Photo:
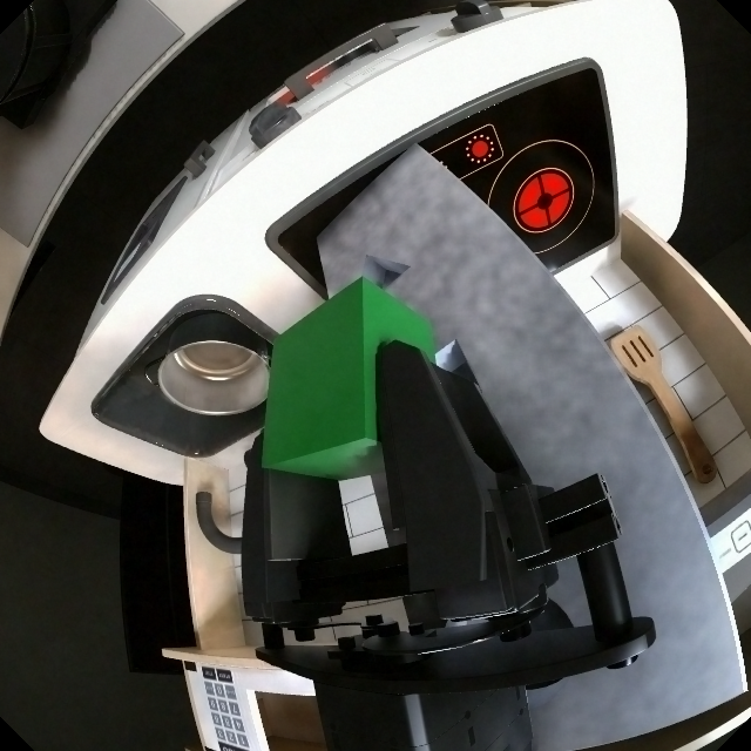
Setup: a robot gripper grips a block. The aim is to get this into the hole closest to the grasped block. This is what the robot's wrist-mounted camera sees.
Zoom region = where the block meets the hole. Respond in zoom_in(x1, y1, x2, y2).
zoom_in(290, 250, 620, 580)
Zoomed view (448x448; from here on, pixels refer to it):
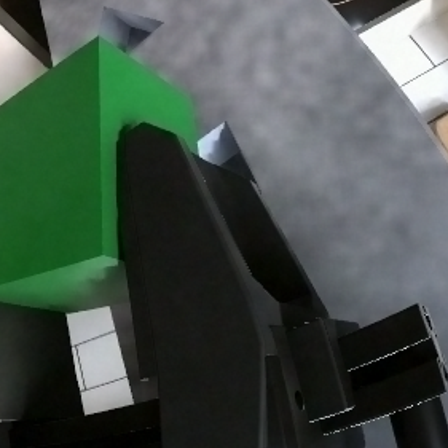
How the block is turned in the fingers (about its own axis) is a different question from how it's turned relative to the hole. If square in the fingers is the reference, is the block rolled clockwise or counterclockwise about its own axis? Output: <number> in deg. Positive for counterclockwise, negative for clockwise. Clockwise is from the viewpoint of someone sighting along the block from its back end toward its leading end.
-10
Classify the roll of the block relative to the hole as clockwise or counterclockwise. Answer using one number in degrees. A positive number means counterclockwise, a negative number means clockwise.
-15
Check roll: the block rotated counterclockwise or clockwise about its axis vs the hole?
Clockwise
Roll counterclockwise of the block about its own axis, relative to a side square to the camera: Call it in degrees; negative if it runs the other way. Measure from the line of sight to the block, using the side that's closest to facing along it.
+31
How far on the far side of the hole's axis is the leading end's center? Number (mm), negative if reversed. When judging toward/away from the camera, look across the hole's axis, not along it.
-2
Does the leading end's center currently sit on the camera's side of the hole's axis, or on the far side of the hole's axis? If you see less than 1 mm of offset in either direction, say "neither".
Camera's side
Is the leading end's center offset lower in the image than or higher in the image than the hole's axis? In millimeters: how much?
0 mm
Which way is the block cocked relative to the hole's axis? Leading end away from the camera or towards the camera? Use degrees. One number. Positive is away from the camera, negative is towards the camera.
-1
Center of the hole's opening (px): (189, 233)
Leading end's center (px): (128, 211)
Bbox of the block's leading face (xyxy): [68, 99, 213, 313]
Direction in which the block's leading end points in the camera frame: [0.68, 0.31, 0.66]
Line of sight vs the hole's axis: 36 degrees
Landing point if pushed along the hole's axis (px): (196, 236)
